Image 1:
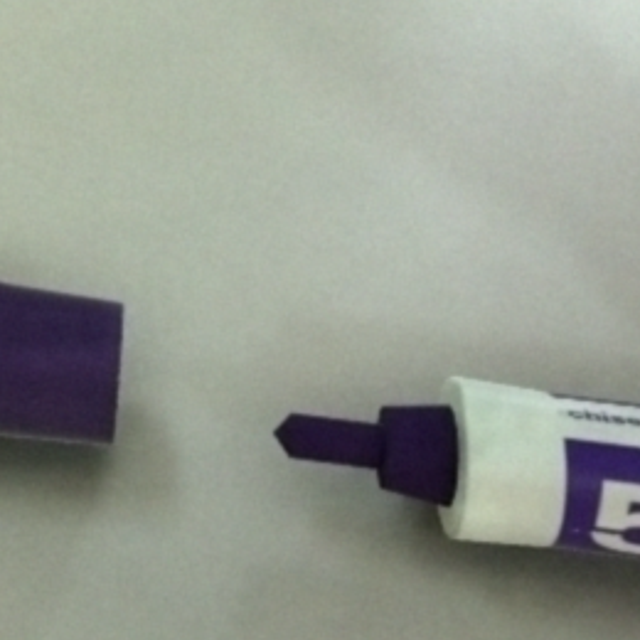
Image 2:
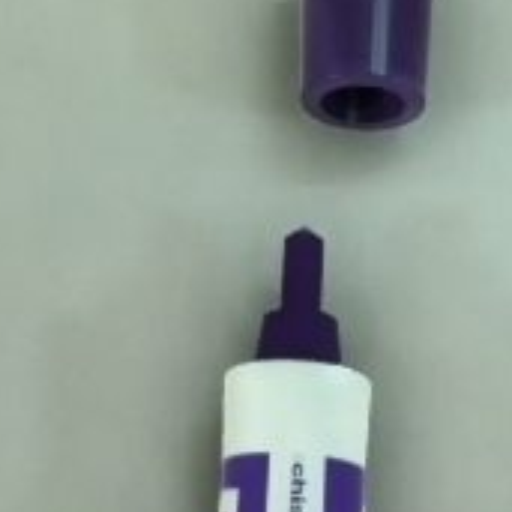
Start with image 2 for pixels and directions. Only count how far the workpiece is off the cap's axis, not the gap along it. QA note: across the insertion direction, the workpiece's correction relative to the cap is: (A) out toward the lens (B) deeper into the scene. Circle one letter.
B

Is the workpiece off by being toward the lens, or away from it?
Toward the lens, 0.6 mm.

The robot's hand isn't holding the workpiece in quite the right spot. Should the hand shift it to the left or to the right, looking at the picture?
It should shift it to the right.

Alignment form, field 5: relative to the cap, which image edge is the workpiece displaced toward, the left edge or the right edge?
Left edge

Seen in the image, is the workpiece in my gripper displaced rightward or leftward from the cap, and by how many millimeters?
Leftward, 6.5 mm
